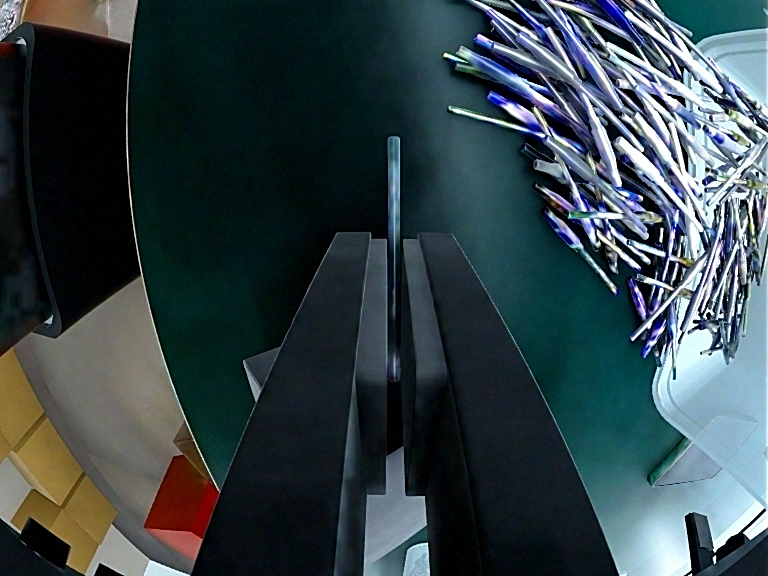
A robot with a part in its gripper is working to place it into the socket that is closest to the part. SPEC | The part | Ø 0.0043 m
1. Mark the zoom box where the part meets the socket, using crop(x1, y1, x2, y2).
crop(240, 230, 480, 470)
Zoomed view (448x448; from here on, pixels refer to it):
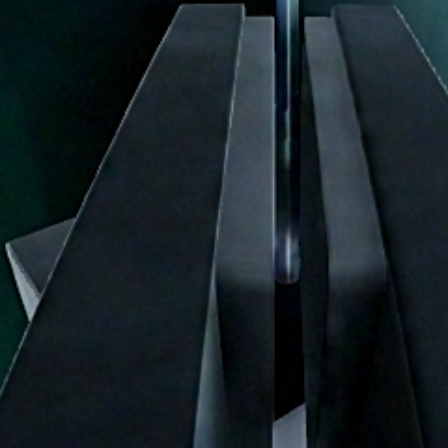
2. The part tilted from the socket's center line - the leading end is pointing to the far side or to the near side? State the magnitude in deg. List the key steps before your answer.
If it were straight, the part would be seen about 50° from end-on
It's seen about 58° from end-on
Its rear end leans 58 - 50 = 8° to the far side, so its leading end points to the near side
Final answer: near side, 8°
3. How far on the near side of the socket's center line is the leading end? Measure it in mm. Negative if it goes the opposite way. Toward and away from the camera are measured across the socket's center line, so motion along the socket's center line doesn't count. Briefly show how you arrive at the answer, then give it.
Leading end at (286, 278), socket at (287, 332)
Gap along the axis ≈ 2.0 mm
Pushed straight in, it lands at (286, 290)
Its miss has a component of 41.2 px to the far side
Scale that way ≈ 5.64 px/mm
Offset = 41.2 / 5.64 = 7.3 mm
Final answer: -7.3
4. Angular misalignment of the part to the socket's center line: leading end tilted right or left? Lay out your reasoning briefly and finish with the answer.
Leading end at (286, 278)
30 mm back along its center line: (287, 29)
If it were straight, that would be at (280, 38)
The difference has a component of 7.8 px right
At about 9.86 px/mm, that's 7.8 / 9.86 = 0.8 mm
Its rear end leans asin(0.8 / 30) = 2° that way, so its leading end points left
Final answer: left
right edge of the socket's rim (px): (311, 331)
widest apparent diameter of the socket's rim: 47 px
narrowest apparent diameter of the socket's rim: 32 px
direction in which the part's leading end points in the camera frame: [0.01, 0.96, 0.29]
